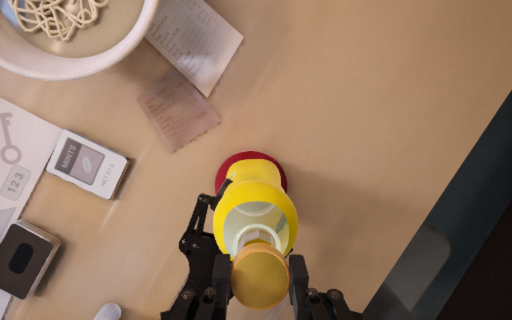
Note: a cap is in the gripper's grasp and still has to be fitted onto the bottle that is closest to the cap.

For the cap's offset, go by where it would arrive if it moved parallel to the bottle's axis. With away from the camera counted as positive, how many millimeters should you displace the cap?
3 mm
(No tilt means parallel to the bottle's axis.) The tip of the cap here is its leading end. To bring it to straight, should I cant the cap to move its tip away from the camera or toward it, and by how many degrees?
Tip toward the camera, 12°
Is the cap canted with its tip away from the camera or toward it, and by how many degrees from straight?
Tip away from the camera, 12°
